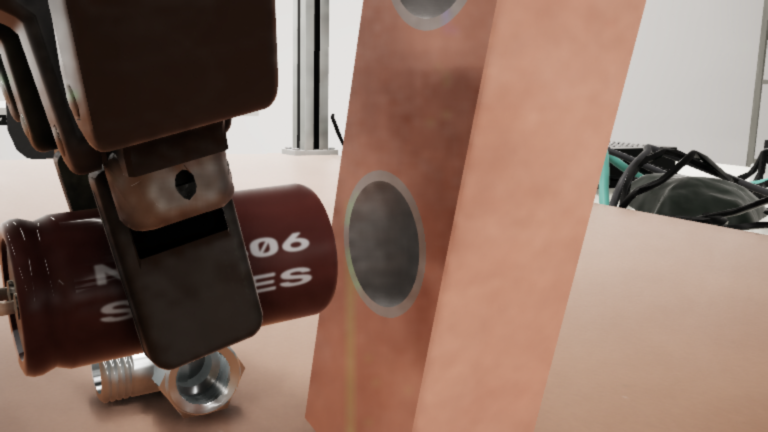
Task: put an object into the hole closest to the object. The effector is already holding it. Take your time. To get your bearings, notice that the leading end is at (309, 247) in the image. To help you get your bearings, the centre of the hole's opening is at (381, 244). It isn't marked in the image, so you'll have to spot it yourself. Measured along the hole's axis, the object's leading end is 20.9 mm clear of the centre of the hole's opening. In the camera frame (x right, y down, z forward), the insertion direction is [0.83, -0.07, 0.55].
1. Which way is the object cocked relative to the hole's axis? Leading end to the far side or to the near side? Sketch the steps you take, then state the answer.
Leading end at (309, 247)
50 mm back along its center line: (69, 289)
If it were straight, that would be at (69, 272)
The difference has a component of 3.2 px to the far side
At about 1.14 px/mm, that's 3.2 / 1.14 = 2.8 mm
Its rear end leans asin(2.8 / 50) = 3° that way, so its leading end points to the near side
=> near side
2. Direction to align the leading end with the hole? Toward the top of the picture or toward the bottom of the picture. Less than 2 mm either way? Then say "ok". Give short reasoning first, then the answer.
Leading end at (309, 247), hole at (381, 244)
Gap along the axis ≈ 20.9 mm
Pushed straight in, it lands at (388, 239)
Its miss has a component of 3.5 px toward the top of the picture
Scale that way ≈ 4.24 px/mm
Offset = 3.5 / 4.24 = 0.8 mm
=> ok
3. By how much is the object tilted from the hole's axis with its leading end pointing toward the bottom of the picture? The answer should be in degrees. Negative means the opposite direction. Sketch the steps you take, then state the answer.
Leading end at (309, 247)
50 mm back along its center line: (69, 289)
If it were straight, that would be at (69, 272)
The difference has a component of 17.5 px toward the bottom of the picture
At about 5.38 px/mm, that's 17.5 / 5.38 = 3.3 mm
Its rear end leans asin(3.3 / 50) = 4° that way, so its leading end points toward the top of the picture
=> -4
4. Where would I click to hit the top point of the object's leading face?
(299, 183)
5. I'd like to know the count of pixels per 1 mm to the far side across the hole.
2.3
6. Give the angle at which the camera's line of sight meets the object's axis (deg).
65 deg
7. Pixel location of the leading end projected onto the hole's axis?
(303, 252)
